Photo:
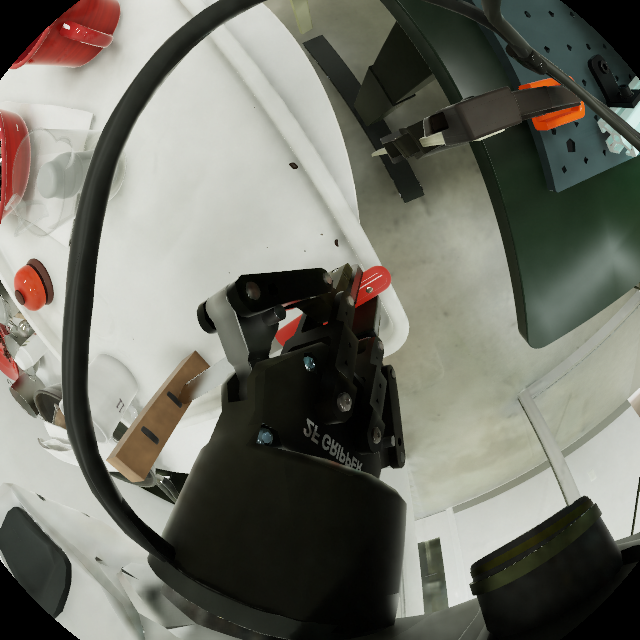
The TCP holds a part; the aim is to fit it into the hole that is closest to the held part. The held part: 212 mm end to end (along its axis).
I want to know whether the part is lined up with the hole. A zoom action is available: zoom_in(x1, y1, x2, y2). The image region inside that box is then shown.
zoom_in(140, 360, 240, 460)
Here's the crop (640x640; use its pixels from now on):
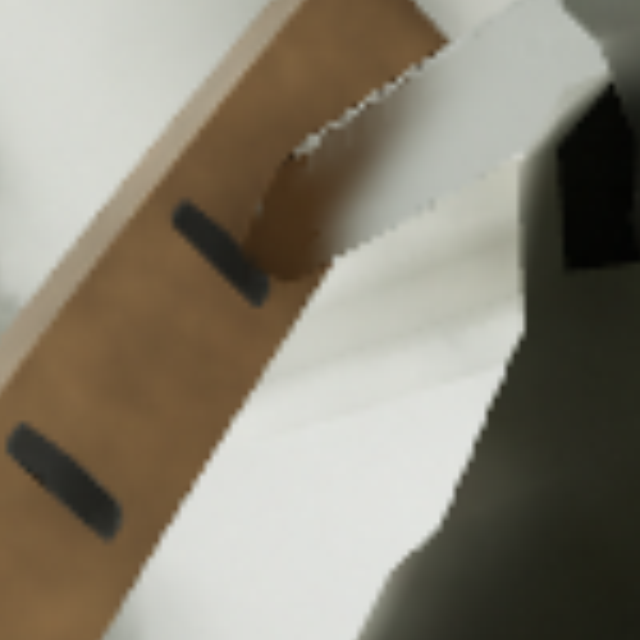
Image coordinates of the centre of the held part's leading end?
(248,263)
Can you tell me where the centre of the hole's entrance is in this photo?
(222,251)
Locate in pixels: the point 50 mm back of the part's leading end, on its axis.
(453,131)
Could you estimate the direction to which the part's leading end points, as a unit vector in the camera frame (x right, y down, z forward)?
[-0.82, 0.51, 0.27]
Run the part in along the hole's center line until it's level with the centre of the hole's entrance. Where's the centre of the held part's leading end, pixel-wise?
(242,266)
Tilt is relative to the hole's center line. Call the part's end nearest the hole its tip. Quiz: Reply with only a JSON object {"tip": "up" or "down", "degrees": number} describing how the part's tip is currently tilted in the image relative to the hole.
{"tip": "down", "degrees": 2}
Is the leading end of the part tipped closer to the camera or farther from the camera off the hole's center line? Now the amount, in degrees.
closer, 4 degrees
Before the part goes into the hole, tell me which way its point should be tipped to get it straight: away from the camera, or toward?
Away
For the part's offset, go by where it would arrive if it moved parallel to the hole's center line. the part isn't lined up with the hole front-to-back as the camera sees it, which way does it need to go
forward, toward the camera
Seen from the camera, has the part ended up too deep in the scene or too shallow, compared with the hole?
Too deep
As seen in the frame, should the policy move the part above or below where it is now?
Above
